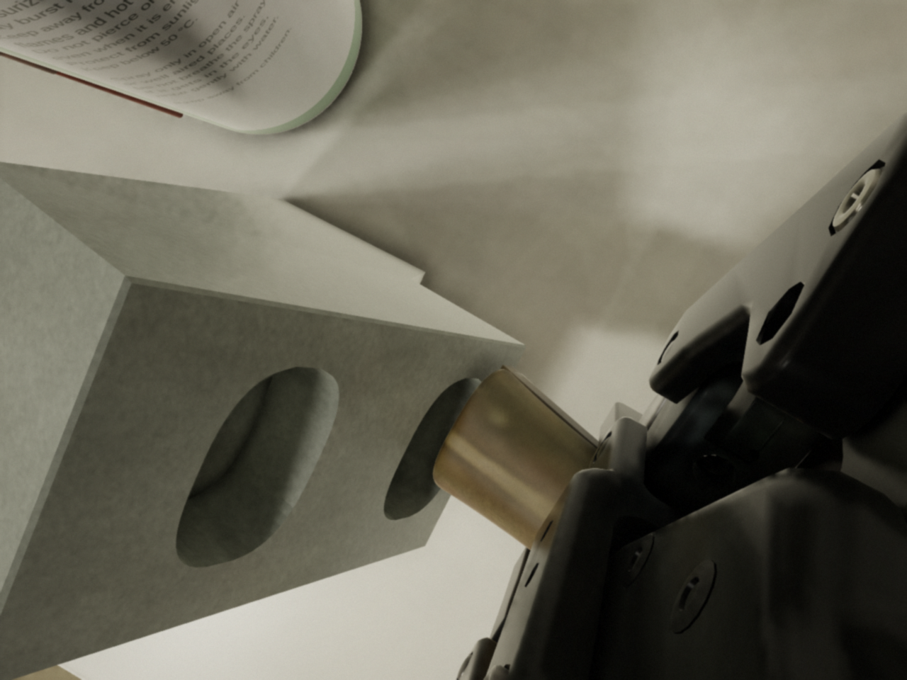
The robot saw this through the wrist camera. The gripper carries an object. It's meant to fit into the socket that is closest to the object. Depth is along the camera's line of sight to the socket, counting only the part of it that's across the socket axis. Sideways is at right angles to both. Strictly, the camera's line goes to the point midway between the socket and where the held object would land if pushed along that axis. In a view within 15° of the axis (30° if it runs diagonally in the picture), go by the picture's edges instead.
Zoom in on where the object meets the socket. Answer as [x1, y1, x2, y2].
[300, 240, 640, 580]
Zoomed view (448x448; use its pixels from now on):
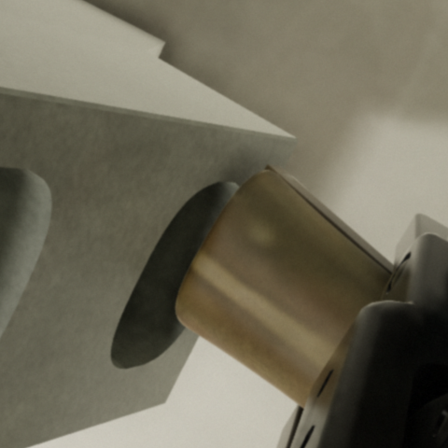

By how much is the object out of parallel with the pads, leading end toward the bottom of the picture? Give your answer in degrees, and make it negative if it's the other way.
0.2

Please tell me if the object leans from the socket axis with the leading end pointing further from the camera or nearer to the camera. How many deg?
1.3 degrees further

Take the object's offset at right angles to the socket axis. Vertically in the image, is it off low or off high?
High

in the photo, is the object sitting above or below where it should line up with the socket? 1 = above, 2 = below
1

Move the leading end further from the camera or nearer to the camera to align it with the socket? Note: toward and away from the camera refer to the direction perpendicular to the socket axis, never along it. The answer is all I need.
nearer

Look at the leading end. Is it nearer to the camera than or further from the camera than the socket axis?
further

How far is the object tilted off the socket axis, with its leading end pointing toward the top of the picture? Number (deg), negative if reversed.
3.9

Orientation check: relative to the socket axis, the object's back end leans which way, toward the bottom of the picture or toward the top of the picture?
down

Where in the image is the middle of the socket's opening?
(180, 276)

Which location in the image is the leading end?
(228, 241)

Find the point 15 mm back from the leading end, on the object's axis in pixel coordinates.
(291, 291)

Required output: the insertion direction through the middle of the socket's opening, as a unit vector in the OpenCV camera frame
[-0.75, -0.46, 0.48]

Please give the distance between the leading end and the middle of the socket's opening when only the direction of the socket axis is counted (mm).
3.2

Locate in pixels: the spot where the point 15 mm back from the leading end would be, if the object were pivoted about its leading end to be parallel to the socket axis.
(295, 287)

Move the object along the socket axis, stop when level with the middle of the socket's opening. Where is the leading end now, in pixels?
(214, 232)
